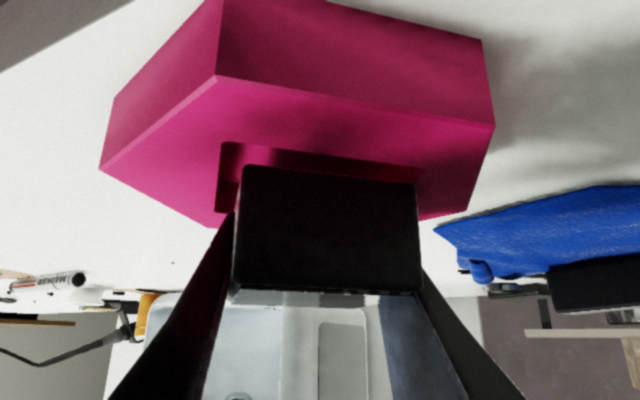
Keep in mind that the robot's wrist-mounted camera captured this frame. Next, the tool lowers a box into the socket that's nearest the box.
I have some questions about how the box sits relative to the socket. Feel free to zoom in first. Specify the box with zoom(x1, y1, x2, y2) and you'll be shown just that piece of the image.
zoom(150, 10, 540, 400)
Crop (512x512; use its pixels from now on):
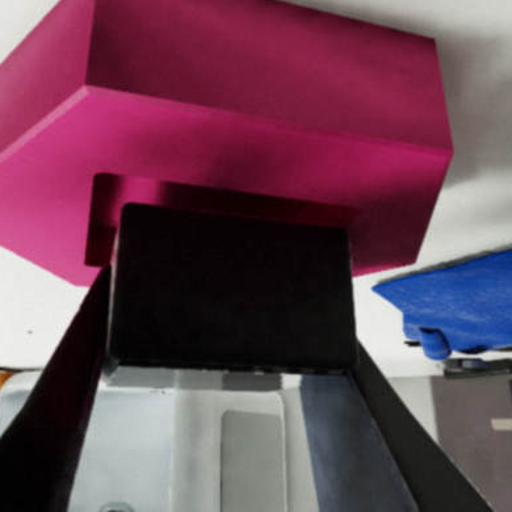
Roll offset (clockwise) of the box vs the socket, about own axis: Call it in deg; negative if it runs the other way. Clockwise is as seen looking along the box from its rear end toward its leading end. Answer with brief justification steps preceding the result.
Across its leading end, its midline runs from (114, 241) to (304, 261)
Matched to the socket, that would run from (114, 241) to (303, 261)
So it's rolled about 1° anticlockwise
So: -1
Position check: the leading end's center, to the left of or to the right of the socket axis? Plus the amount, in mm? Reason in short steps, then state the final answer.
Leading end at (213, 252), socket at (204, 241)
Gap along the axis ≈ 0.5 mm
Pushed straight in, it lands at (213, 250)
Its miss has a component of 9.6 px to the right
Scale that way ≈ 4.17 px/mm
Offset = 9.6 / 4.17 = 2.3 mm
So: right, 2.3 mm
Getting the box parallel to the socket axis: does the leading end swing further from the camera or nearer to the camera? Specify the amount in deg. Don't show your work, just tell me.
0°
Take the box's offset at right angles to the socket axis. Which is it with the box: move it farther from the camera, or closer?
Move it closer to the camera, 5.5 mm.
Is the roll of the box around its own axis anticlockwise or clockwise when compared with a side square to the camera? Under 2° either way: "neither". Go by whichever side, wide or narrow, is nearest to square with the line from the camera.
clockwise
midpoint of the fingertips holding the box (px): (213, 275)
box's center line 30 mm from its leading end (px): (210, 377)
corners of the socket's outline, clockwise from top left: (94, 171), (366, 208), (267, 282), (83, 266)
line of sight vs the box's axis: 70°
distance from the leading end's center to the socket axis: 6.0 mm
